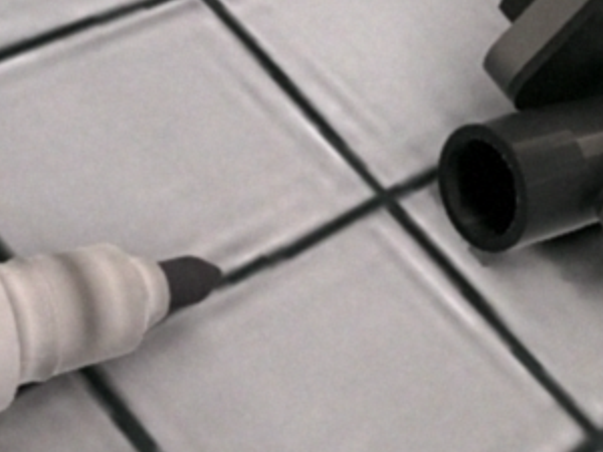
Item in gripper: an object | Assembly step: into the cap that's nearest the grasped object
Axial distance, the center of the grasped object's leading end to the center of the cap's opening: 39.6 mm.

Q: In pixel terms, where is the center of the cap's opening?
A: (480, 189)

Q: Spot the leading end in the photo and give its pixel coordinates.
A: (219, 272)

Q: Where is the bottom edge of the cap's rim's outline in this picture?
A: (494, 238)

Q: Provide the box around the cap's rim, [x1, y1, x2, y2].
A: [446, 138, 516, 238]

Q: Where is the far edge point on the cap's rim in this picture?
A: (448, 198)

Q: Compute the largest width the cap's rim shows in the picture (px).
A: 103

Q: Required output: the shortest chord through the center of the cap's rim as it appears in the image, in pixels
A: 67

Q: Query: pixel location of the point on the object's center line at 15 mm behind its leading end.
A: (89, 304)

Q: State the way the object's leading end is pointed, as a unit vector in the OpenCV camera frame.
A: [0.78, -0.14, 0.61]

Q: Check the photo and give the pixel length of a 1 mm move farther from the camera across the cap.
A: 5.5

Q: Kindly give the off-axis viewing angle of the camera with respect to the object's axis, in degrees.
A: 57

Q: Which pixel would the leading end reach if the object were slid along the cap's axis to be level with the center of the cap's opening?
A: (505, 192)

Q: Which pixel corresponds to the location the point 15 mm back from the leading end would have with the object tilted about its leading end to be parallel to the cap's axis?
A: (86, 310)

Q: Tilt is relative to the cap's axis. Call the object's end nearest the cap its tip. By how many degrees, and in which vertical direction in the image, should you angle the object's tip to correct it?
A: 2° up

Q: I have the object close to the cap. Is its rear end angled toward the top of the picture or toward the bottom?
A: Top

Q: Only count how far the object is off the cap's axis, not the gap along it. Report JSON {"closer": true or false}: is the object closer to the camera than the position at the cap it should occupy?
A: {"closer": true}

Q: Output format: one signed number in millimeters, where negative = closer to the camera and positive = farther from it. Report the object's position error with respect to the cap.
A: -4.2
